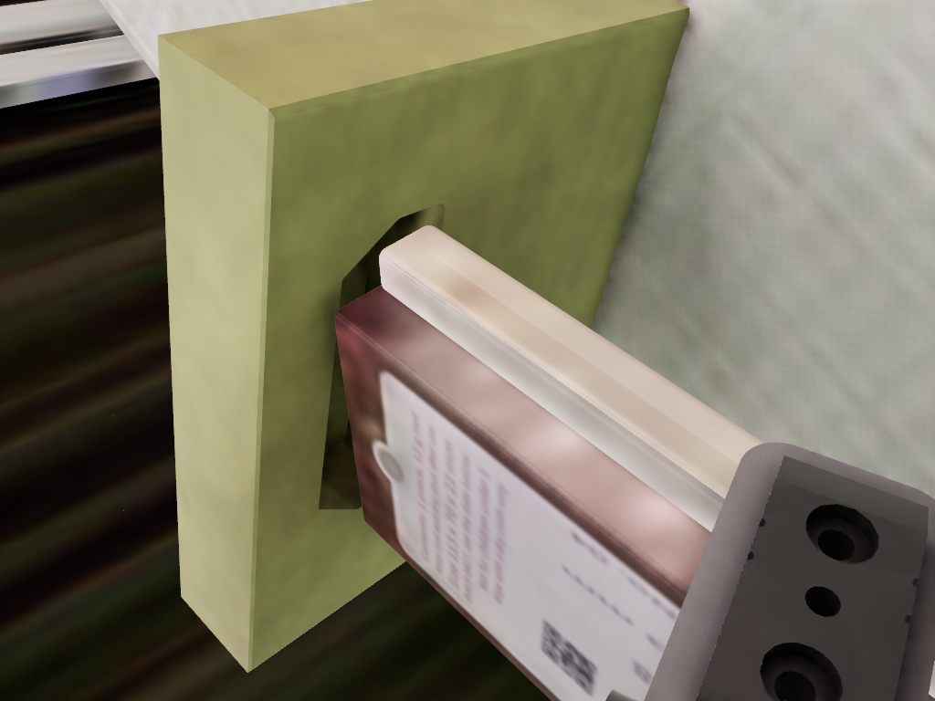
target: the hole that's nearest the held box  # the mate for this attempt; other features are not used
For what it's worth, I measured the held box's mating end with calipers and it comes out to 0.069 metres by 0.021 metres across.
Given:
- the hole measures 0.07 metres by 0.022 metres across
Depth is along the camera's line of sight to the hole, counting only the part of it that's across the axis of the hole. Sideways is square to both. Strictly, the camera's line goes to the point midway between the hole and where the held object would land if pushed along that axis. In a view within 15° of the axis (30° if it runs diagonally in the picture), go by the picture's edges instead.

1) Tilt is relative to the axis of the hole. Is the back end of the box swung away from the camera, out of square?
No
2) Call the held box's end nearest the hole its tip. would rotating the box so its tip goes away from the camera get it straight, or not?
no
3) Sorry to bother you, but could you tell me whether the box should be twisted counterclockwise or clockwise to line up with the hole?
Clockwise
